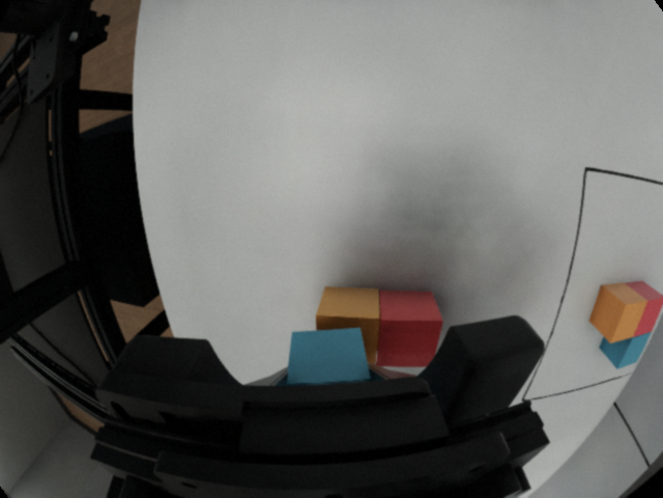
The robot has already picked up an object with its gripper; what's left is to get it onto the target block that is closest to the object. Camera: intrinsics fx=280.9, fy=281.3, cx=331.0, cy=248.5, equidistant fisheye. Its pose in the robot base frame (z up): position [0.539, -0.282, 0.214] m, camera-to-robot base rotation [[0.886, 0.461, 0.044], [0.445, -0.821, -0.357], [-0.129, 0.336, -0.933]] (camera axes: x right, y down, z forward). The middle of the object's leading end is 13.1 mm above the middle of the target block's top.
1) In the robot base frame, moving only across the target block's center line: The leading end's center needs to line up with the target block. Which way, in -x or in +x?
+x
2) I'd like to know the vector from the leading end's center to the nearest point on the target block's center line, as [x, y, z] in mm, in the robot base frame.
[9.3, 5.0, 0.0]
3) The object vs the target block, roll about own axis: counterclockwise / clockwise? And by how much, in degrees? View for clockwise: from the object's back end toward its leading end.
Counterclockwise, 2°
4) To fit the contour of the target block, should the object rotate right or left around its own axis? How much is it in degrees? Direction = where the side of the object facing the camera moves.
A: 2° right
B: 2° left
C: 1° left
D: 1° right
A
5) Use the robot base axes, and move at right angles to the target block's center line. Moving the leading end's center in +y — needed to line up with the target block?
Yes
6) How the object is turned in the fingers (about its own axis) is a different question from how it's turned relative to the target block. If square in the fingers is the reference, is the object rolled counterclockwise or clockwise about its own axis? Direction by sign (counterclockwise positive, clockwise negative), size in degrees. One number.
1
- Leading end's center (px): [328, 354]
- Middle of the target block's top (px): [346, 342]
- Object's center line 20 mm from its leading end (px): [329, 378]
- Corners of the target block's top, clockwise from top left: [315, 314], [380, 318], [375, 365], [317, 362]
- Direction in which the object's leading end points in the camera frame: [-0.04, -0.39, 0.92]
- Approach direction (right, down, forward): [0.13, -0.34, 0.93]
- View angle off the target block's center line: 39°
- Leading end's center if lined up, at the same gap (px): [345, 355]
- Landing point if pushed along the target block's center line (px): [330, 341]
